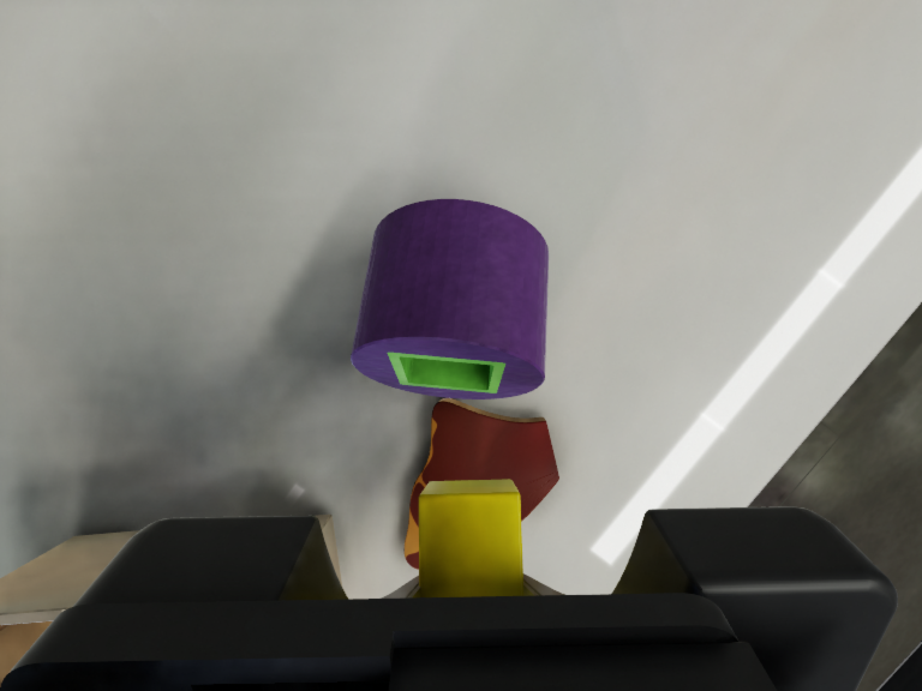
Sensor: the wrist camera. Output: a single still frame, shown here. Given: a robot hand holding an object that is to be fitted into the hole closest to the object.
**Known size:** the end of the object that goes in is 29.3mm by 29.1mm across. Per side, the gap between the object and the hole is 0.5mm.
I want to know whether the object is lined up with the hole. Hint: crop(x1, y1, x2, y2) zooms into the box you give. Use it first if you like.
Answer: crop(280, 270, 690, 680)
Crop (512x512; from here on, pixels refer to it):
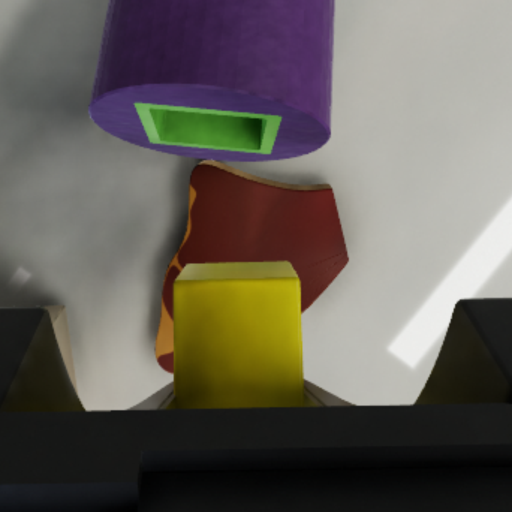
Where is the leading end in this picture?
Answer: [237, 269]
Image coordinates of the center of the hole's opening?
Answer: [209, 131]
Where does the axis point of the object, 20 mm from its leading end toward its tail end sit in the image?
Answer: [239, 353]
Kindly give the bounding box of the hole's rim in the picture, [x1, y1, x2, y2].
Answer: [148, 108, 267, 150]
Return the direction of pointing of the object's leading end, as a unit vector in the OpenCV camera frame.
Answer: [-0.03, -0.99, 0.16]
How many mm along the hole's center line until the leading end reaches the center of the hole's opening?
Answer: 36.1 mm
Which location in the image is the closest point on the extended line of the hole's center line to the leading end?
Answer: [194, 265]
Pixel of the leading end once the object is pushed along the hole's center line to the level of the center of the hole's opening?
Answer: [248, 132]
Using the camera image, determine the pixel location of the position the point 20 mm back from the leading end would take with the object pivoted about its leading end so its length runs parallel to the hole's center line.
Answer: [229, 356]
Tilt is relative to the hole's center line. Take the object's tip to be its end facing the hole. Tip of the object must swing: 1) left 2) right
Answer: 2
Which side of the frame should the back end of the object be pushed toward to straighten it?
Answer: Left
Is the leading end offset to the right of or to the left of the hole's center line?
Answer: Right
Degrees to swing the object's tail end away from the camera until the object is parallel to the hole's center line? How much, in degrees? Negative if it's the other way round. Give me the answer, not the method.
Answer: -12
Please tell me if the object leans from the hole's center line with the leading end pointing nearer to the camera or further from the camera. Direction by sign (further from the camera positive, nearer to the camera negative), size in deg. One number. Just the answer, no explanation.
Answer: -12
